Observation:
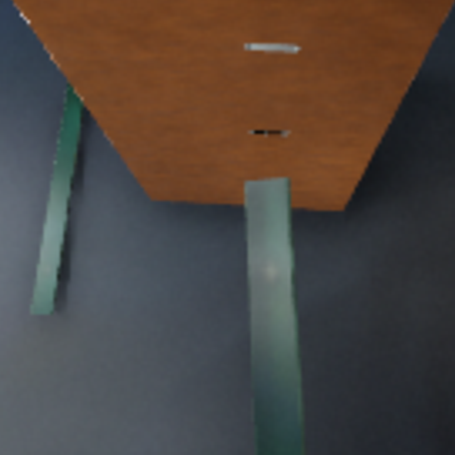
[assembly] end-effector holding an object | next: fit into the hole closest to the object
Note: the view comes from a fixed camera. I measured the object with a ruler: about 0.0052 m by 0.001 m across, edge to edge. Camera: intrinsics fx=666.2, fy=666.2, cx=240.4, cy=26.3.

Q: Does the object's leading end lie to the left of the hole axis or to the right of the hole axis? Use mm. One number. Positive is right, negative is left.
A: 0

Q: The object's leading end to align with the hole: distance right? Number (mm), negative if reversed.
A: 0

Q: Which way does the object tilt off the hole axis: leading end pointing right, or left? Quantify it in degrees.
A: 5 degrees left

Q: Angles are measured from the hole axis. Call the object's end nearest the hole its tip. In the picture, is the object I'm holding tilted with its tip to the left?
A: Yes

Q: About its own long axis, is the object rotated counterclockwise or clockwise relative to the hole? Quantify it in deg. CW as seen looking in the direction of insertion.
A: Hard to tell from this view: probably between 5 degrees clockwise and 29 degrees counterclockwise. I'd look again from closer, or from another side.

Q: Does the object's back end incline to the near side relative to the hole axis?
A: No

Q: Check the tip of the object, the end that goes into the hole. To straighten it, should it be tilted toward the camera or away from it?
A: Away from it

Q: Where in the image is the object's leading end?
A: (267, 179)

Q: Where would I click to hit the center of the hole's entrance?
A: (272, 47)

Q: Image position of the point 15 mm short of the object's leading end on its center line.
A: (274, 328)

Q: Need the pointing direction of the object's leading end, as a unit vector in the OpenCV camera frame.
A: [-0.04, -0.94, 0.34]

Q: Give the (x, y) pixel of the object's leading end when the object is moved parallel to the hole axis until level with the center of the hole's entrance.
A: (273, 47)

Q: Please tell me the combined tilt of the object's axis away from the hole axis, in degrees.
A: 9
